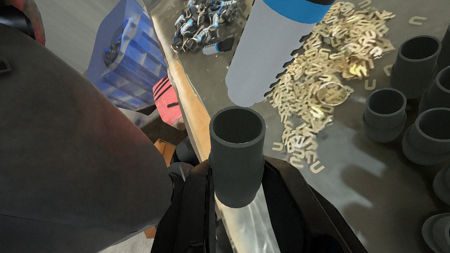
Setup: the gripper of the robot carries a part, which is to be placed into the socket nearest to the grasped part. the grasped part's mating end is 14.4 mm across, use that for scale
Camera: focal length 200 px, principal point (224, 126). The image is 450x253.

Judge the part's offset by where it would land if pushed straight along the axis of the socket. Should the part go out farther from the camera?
No

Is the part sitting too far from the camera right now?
Yes

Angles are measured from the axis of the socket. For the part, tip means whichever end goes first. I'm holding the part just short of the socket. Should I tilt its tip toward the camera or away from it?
Toward the camera.

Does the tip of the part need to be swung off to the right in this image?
Yes.

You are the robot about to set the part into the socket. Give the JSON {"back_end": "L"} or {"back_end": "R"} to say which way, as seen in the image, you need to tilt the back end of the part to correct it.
{"back_end": "L"}
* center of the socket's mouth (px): (237, 123)
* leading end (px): (241, 95)
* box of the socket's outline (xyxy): [212, 107, 262, 142]
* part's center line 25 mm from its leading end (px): (278, 25)
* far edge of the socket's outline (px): (237, 107)
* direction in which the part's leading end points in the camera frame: [-0.28, 0.55, 0.79]
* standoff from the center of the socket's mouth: 0.0109 m
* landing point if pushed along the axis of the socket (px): (241, 119)
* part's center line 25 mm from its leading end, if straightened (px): (244, 13)
